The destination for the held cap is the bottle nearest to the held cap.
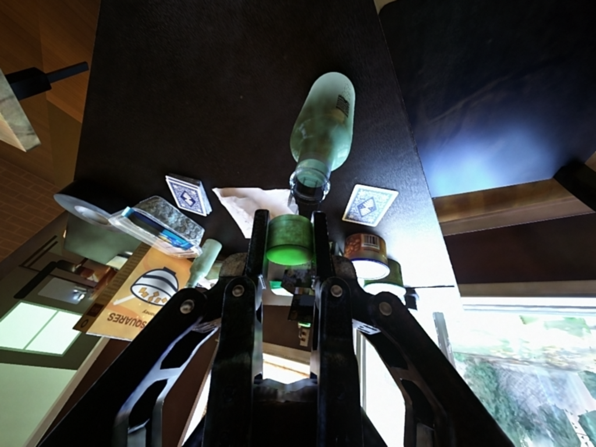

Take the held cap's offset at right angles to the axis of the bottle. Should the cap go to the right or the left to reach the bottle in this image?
The right
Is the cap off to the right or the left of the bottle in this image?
The left
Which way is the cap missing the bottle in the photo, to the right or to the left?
It's missing it to the left.
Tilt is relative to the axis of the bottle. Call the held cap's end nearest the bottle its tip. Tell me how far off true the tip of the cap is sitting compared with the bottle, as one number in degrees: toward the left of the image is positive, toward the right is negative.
11.7°
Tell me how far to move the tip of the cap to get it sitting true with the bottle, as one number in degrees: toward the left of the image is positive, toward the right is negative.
-11.7°
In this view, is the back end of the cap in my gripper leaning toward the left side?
No
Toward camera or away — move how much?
7.4 mm toward the camera.
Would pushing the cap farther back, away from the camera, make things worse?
Yes
